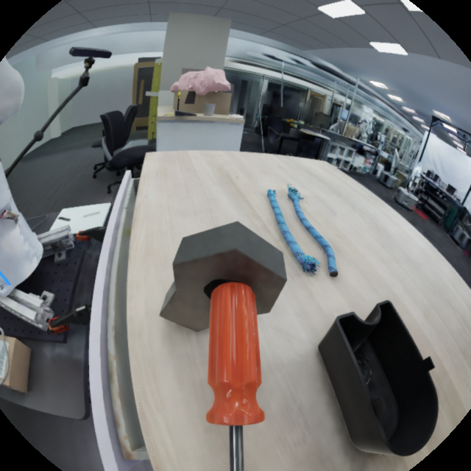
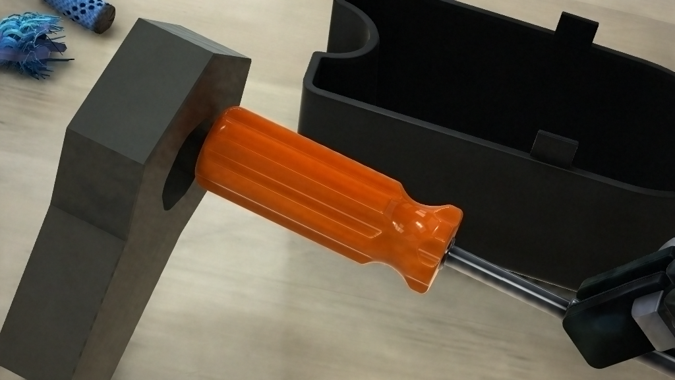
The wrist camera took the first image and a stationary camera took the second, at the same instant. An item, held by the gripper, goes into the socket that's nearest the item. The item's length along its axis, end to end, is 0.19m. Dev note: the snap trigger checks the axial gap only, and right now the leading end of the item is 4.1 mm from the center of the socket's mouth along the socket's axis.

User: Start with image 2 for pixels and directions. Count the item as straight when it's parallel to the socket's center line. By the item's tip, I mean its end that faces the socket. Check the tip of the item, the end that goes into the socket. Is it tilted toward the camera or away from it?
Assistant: Toward the camera
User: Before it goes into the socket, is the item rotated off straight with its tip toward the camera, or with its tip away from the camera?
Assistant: It's rotated with its tip toward the camera.
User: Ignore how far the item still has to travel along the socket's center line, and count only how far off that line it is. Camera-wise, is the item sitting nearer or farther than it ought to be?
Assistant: nearer
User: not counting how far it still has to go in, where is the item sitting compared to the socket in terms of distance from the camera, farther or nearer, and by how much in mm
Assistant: nearer, 3 mm
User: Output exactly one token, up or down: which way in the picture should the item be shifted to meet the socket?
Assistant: down
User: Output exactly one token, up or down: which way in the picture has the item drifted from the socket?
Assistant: up
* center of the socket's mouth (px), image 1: [226, 293]
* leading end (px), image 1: [233, 290]
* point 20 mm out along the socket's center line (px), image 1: [223, 316]
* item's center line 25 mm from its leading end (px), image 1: [233, 324]
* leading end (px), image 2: [209, 141]
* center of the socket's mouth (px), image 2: [187, 164]
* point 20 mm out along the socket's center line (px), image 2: [240, 190]
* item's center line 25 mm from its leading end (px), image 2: [277, 173]
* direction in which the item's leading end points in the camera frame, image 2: [-0.90, -0.43, 0.09]
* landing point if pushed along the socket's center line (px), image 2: [198, 136]
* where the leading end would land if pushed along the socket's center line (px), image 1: [233, 286]
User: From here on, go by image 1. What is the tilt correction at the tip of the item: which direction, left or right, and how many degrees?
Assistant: Right, 4.9°
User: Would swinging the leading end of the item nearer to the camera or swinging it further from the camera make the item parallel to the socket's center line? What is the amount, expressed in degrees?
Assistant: further, 4.0 deg
